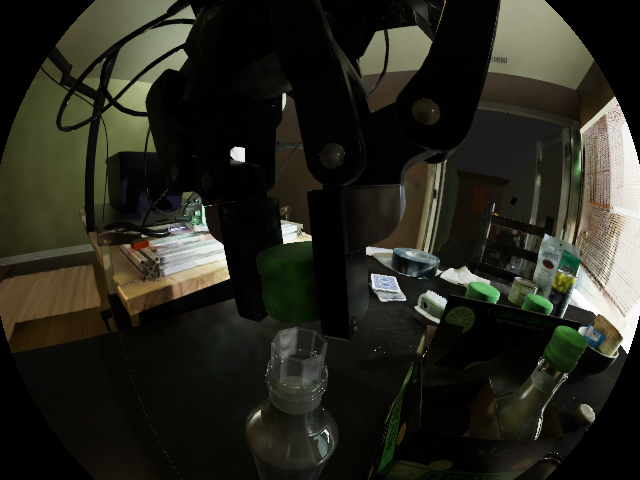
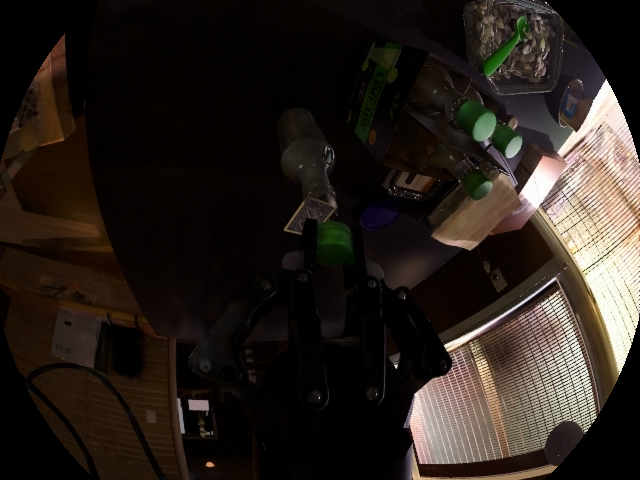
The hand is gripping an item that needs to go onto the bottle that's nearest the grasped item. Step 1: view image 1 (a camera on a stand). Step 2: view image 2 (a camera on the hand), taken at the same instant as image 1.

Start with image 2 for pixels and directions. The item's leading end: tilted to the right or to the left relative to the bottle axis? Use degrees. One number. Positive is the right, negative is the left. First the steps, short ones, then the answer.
Leading end at (330, 233)
10 mm back along its center line: (331, 245)
If it were straight, that would be at (334, 245)
The difference has a component of 3.2 px to the left
At about 1.59 px/mm, that's 3.2 / 1.59 = 2.0 mm
Its back end leans asin(2.0 / 10) = 12° that way, so its leading end points to the right
Answer: 12
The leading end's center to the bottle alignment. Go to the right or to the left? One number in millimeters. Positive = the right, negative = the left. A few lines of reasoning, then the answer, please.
Leading end at (330, 233), bottle at (324, 214)
Gap along the axis ≈ 17.4 mm
Pushed straight on, it lands at (325, 214)
Its miss has a component of 0.2 px to the right
Scale that way ≈ 1.42 px/mm
Offset = 0.2 / 1.42 = 0.1 mm
Answer: -0.1
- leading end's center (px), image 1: (304, 302)
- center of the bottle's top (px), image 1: (299, 343)
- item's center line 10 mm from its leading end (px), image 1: (300, 273)
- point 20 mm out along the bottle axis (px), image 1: (304, 294)
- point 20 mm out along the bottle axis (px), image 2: (331, 236)
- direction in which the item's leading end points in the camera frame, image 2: [0.00, -0.80, 0.60]
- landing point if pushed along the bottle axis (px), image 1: (300, 343)
